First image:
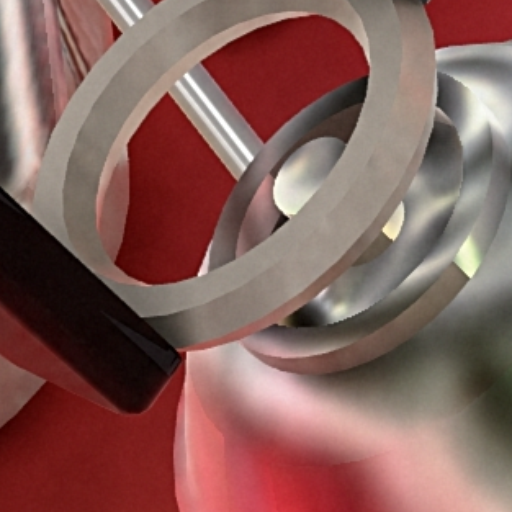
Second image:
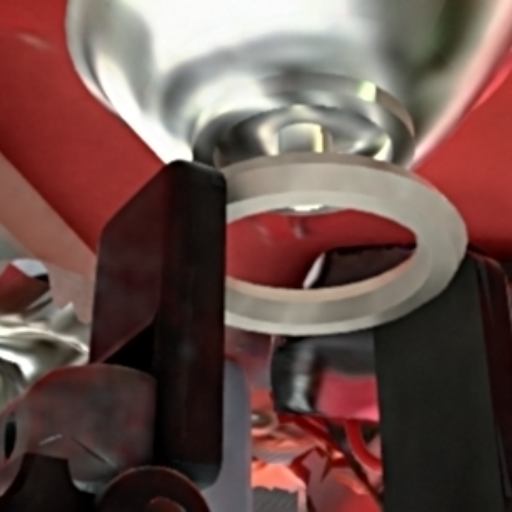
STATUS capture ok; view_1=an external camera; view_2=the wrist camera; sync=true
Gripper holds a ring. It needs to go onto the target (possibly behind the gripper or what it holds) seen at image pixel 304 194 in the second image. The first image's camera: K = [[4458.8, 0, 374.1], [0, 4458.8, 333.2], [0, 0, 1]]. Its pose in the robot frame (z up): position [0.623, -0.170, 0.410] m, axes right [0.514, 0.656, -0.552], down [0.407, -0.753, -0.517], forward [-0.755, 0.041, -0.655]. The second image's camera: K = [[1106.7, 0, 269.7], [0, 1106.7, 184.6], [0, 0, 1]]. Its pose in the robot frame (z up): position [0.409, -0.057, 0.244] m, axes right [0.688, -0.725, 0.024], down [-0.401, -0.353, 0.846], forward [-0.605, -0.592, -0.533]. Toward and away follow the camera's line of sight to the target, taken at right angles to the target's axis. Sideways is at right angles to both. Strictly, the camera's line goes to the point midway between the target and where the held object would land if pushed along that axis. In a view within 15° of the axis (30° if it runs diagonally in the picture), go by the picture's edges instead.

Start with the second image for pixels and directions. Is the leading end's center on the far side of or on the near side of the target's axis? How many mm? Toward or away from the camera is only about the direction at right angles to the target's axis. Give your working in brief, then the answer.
The second image: leading end at [307, 234], target at [304, 194]
The first image: leading end at [249, 165], target at [311, 175]
Let g be the gap along the axis, d the offset away from the second image's camera, and s the offset to the right in the second image
s ≈ 0.1 mm
In the second image it looks 5.3 mm out along the axis: 0.85 g + 0.53 d = 5.3
In the first image it looks 3.1 mm across the axis (down is positive): 0.78 d + 0.63 s = 3.1
Solving: g = 3.8 mm, d = 3.9 mm
Answer: 3.9 mm to the far side
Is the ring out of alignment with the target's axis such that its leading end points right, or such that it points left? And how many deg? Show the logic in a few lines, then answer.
Leading end at [307, 234]
10 mm back along its center line: [310, 301]
If it were straight, that would be at [310, 301]
The difference has a component of 0.7 px left
At about 7.83 px/mm, that's 0.7 / 7.83 = 0.1 mm
Its back end leans asin(0.1 / 10) = 1° that way, so its leading end points right
Answer: 1 deg right
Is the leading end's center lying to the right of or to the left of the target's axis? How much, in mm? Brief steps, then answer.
Leading end at [307, 234], target at [304, 194]
Gap along the axis ≈ 3.8 mm
Pushed straight on, it lands at [306, 209]
Its miss has a component of 0.9 px right
Scale that way ≈ 7.52 px/mm
Offset = 0.9 / 7.52 = 0.1 mm
Answer: 0.1 mm right
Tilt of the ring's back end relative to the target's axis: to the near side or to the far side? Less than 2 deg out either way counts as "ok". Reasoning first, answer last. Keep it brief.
If it were straight, the ring would be seen about 60° from end-on
It's seen about 59° from end-on
Its back end leans 60 - 59 = 1° to the near side, so its leading end points to the far side
Answer: ok
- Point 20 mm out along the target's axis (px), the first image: [177, 46]
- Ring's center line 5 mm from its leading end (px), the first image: [217, 132]
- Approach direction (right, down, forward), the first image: [0.55, 0.52, 0.65]
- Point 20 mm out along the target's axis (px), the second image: [311, 333]
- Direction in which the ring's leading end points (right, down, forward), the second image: [-0.01, -0.84, 0.55]
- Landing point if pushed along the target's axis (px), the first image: [274, 189]
